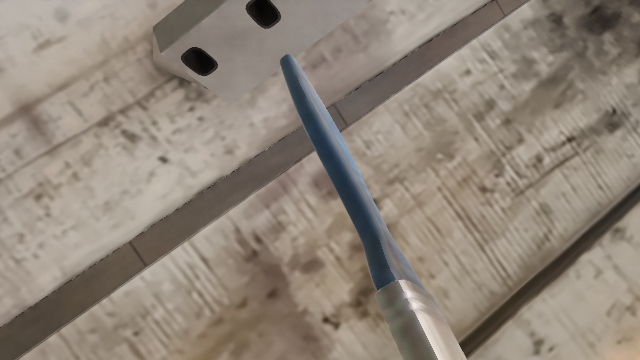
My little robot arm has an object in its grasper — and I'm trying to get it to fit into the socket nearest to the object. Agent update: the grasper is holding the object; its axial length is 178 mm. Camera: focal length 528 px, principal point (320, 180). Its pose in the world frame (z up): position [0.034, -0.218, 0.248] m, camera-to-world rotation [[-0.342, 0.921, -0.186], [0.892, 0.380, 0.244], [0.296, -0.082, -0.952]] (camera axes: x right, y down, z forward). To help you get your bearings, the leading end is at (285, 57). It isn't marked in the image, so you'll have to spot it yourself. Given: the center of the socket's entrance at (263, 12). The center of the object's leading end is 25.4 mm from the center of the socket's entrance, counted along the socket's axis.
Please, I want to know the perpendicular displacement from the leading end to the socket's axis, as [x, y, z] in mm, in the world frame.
[-0.2, -1.1, 1.2]
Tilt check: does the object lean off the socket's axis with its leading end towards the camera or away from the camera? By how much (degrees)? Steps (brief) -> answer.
Leading end at (285, 57)
50 mm back along its center line: (333, 152)
If it were straight, that would be at (334, 157)
The difference has a component of 4.9 px towards the camera
At about 1.7 px/mm, that's 4.9 / 1.7 = 2.9 mm
Its rear end leans asin(2.9 / 50) = 3° that way, so its leading end points away from the camera
Answer: 3° away
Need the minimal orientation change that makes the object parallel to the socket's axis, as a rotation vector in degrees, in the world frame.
[-2, 2, 1]
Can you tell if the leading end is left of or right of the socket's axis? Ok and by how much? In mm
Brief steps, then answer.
Leading end at (285, 57), socket at (263, 12)
Gap along the axis ≈ 25.4 mm
Pushed straight in, it lands at (265, 15)
Its miss has a component of 0.5 px right
Scale that way ≈ 2.51 px/mm
Offset = 0.5 / 2.51 = 0.2 mm
Answer: 0.2 mm right
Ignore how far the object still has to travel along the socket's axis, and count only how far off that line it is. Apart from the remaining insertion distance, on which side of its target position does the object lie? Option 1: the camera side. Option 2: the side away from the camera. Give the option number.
2
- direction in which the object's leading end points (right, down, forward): [-0.34, -0.75, 0.57]
